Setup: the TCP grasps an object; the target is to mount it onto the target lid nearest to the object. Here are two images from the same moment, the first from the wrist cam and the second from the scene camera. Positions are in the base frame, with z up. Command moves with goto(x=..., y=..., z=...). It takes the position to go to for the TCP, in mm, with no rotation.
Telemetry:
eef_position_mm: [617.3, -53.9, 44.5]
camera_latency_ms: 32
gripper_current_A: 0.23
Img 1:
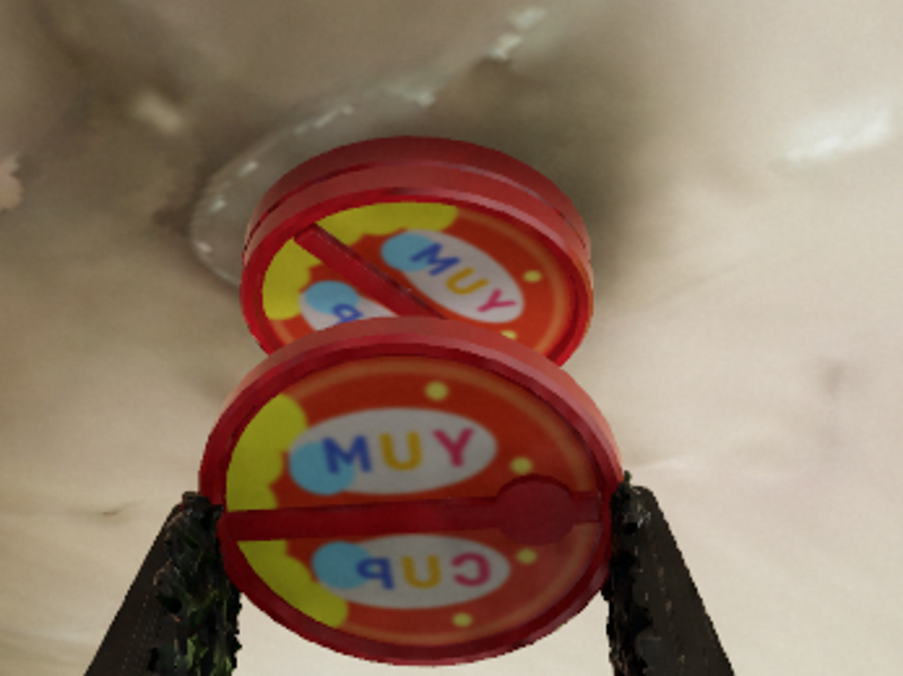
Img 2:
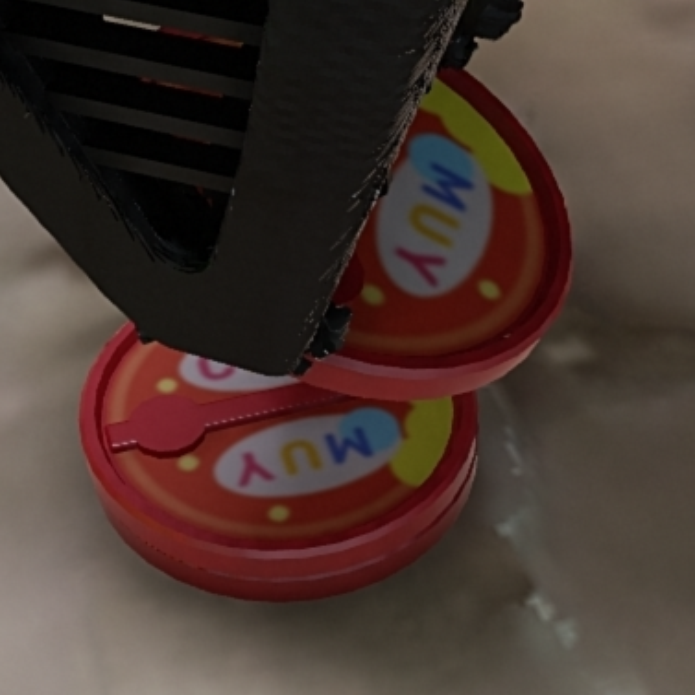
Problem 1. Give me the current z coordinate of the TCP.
44.5 mm
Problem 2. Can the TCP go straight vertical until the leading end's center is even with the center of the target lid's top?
goto(x=617.3, y=-53.9, z=9.6)
